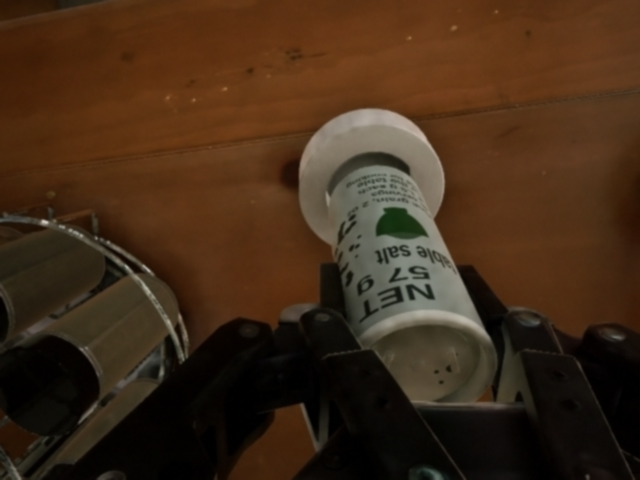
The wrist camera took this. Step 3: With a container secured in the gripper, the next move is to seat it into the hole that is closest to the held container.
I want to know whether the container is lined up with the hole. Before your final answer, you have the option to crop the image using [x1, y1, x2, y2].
[220, 100, 540, 420]
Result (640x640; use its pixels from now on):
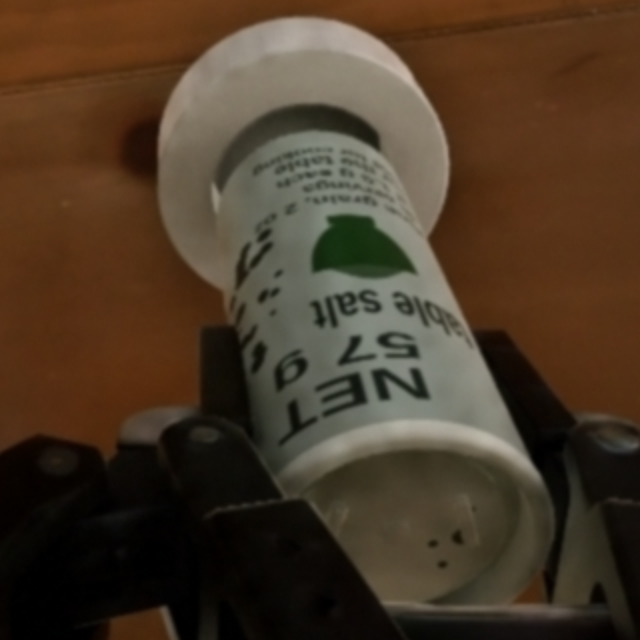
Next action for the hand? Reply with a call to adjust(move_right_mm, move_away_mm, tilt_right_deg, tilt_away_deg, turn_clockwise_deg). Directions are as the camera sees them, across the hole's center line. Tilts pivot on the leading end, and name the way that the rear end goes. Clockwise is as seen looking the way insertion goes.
adjust(0.2, 1.8, 0, 0, 0)
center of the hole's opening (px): (303,188)
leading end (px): (309,214)
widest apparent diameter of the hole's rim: 184 px
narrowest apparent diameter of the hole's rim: 160 px
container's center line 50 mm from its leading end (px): (344,350)
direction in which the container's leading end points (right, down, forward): [-0.03, -0.53, 0.85]
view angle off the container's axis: 29.4°
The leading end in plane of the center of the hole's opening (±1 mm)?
no
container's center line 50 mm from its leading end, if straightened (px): (346,351)
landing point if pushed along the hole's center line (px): (300,182)
